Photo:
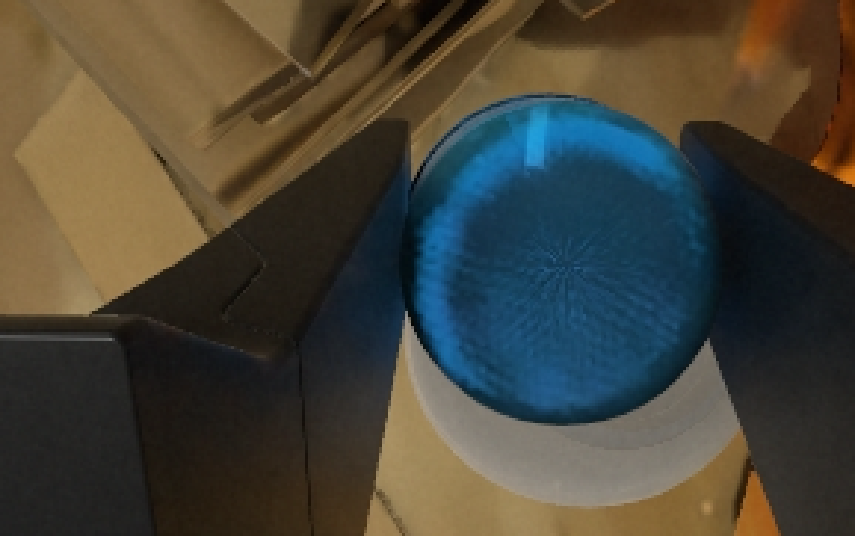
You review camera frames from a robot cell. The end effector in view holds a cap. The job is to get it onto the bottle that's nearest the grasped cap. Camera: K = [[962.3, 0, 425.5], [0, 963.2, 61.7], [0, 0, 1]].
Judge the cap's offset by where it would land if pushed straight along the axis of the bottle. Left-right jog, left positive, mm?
-11.2 mm

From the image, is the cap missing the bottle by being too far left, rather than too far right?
Yes

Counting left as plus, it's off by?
11.2 mm

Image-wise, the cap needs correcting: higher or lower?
Lower

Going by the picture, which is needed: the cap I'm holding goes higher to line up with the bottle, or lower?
lower

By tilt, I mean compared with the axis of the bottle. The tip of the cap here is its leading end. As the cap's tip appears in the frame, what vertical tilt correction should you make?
Tip tilted down

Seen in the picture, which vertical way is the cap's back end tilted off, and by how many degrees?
Down, 12°

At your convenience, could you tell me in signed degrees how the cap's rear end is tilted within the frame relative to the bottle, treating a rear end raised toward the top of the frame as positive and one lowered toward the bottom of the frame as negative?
-12°
